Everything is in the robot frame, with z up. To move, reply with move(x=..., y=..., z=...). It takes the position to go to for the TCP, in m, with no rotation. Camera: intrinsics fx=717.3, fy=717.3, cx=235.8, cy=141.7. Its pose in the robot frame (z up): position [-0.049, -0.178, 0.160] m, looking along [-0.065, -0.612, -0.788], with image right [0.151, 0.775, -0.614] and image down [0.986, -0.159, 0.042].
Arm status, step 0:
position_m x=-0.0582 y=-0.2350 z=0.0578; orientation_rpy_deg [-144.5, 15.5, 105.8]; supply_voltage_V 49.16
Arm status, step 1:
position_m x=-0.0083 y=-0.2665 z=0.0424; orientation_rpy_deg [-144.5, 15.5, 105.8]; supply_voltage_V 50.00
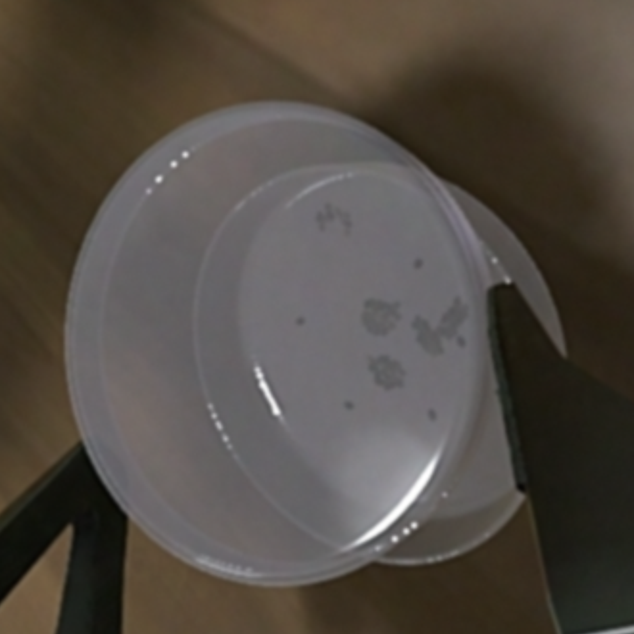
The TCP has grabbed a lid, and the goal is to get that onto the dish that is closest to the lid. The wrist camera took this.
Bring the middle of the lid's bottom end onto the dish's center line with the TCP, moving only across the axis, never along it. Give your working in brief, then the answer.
Now at x=-0.0083 y=-0.2665 z=0.0424
Move by x=0.0124 y=0.0045 z=0.0000
x: -0.0083 + 0.0124 = 0.0041
y: -0.2665 + 0.0045 = -0.2620
z: 0.0424 + 0.0000 = 0.0424
Answer: move(x=0.0041, y=-0.2620, z=0.0424)
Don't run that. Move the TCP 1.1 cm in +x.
move(x=0.0027, y=-0.2665, z=0.0424)
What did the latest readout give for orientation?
[-144.5, 15.5, 105.8]
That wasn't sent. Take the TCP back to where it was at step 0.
move(x=-0.0582, y=-0.2350, z=0.0578)
